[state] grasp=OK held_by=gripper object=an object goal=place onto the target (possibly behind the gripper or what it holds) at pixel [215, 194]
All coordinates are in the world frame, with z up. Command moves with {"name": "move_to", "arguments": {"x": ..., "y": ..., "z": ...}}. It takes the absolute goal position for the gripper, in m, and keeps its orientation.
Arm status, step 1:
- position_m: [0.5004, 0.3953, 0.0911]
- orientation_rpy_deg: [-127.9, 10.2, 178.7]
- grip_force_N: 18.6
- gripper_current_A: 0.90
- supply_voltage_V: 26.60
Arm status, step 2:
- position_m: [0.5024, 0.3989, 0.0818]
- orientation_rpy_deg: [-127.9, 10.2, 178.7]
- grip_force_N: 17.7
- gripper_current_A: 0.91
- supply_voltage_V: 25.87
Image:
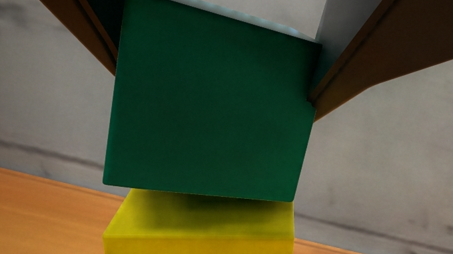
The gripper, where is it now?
[0.5024, 0.3989, 0.0818]
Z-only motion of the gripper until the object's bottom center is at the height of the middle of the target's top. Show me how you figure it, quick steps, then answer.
Now at [0.5024, 0.3989, 0.0818]
Move by [0.0000, 0.0000, -0.0053]
x: 0.5024 + 0.0000 = 0.5024
y: 0.3989 + 0.0000 = 0.3989
z: 0.0818 - 0.0053 = 0.0765
Final answer: {"name": "move_to", "arguments": {"x": 0.5024, "y": 0.3989, "z": 0.0765}}
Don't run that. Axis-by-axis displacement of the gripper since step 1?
[0.0020, 0.0036, -0.0093]
